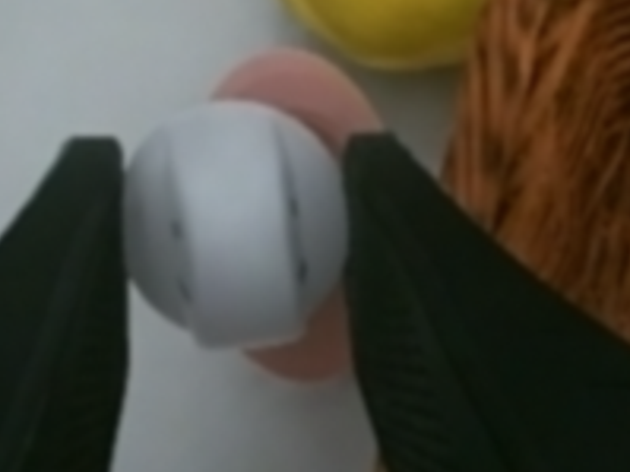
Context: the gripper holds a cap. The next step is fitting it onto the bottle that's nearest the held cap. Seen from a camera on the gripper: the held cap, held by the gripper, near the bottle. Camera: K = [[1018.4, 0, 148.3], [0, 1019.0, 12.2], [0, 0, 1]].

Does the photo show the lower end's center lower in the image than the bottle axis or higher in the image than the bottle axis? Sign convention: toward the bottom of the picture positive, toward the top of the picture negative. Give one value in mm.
6.5
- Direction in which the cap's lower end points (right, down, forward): [0.01, -0.09, 1.00]
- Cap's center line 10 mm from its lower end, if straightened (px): (227, 203)
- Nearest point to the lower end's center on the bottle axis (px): (298, 158)
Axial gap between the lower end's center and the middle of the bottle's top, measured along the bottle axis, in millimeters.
Hard to tell when looking along the axis: about 2 to 17 mm. A side view would help.
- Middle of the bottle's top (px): (296, 168)
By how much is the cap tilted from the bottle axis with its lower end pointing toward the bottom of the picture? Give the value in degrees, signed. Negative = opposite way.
-22
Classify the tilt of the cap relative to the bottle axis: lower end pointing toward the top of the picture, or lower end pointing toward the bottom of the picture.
Up
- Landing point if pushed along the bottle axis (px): (232, 218)
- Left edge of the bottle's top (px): (224, 169)
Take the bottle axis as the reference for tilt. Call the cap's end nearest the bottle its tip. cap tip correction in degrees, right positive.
5
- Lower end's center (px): (230, 212)
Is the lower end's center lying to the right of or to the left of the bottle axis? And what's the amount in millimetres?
8.6 mm left
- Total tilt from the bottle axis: 22°
